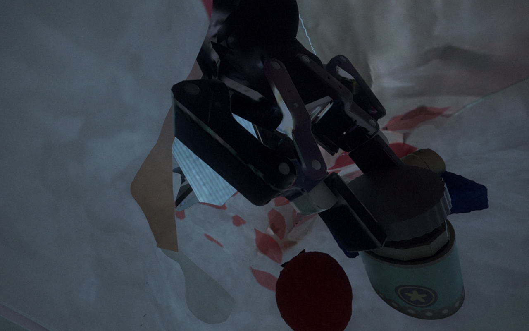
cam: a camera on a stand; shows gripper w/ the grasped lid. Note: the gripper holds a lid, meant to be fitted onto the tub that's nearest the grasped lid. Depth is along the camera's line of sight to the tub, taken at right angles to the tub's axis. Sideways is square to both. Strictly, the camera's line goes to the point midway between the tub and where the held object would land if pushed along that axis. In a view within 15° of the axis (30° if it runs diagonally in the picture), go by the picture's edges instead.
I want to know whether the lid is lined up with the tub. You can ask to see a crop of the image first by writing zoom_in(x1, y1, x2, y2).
zoom_in(310, 130, 500, 320)
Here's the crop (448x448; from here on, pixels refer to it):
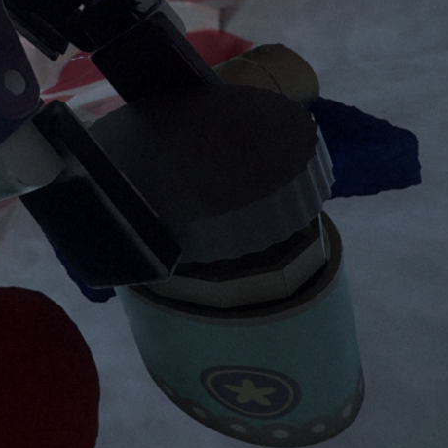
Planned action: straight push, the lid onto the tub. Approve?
No. Tilt the lid's rear end 6° to the right, pivoting on its leading end. Then guide it straight on.
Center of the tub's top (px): [194, 205]
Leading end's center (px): [184, 178]
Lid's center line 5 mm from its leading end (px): [177, 160]
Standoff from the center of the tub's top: 7.7 mm
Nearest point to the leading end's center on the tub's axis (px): [187, 179]
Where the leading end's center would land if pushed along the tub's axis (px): [192, 204]
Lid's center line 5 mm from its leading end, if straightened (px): [179, 160]
